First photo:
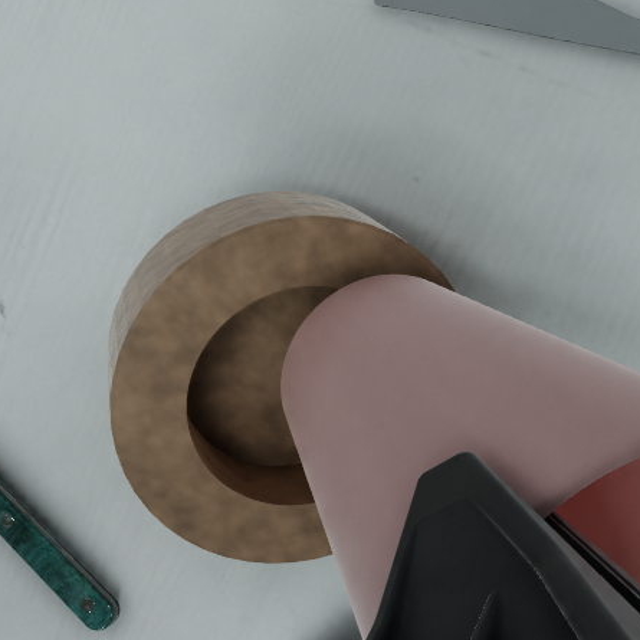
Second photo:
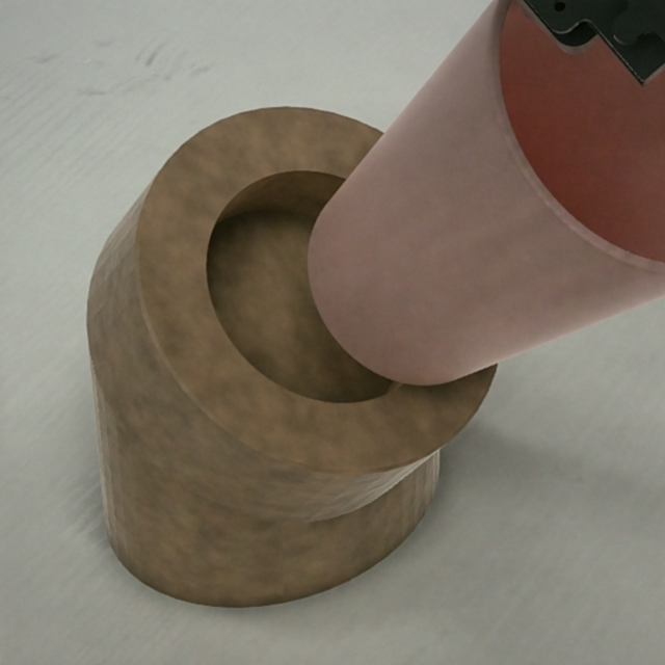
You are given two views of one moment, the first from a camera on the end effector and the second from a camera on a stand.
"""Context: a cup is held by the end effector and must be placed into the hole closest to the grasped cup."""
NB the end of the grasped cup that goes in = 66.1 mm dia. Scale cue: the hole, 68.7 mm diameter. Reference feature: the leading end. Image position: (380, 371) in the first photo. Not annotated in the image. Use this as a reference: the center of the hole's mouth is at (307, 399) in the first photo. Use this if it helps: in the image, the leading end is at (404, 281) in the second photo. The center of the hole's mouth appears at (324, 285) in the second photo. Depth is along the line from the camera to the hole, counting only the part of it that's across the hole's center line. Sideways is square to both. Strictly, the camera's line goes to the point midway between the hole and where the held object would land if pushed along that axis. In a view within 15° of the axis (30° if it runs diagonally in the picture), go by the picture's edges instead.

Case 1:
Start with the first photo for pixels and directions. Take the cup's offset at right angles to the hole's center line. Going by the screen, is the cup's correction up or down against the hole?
The correction is down on the screen.

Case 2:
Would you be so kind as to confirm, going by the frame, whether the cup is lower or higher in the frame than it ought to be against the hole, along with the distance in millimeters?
Higher, 7 mm

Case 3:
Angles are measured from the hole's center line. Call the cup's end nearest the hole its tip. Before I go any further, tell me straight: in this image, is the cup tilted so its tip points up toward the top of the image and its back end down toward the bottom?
Yes

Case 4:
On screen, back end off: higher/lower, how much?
Lower, 2°

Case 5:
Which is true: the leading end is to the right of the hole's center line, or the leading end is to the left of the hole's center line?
Right

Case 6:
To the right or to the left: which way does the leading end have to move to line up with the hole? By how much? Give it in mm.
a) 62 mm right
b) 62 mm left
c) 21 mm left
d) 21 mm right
c
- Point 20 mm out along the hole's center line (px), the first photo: (324, 427)
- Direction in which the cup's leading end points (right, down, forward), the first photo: [-0.40, -0.31, 0.87]
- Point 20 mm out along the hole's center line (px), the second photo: (353, 255)
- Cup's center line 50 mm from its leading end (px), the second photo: (493, 216)
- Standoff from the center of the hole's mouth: 4 mm
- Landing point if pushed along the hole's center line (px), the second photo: (398, 287)
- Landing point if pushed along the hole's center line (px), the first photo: (376, 366)

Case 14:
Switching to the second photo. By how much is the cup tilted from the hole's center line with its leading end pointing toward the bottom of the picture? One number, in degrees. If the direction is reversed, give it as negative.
-4

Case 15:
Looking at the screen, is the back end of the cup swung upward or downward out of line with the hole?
downward
